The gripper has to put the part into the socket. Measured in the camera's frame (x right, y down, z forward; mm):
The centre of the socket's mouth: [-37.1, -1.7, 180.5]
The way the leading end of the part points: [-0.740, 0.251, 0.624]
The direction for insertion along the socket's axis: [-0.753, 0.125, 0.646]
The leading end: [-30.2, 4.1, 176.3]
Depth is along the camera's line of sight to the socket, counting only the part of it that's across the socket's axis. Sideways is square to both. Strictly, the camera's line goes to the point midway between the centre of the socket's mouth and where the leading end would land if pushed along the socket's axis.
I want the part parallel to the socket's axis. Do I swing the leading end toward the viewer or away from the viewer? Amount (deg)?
2° away

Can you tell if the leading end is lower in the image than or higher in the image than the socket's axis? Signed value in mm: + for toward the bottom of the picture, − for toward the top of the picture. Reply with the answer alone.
6.9

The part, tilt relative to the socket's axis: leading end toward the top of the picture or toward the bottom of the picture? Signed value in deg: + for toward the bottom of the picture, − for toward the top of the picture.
7

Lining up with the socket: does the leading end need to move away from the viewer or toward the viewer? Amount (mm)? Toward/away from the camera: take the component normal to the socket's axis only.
0.4 mm toward
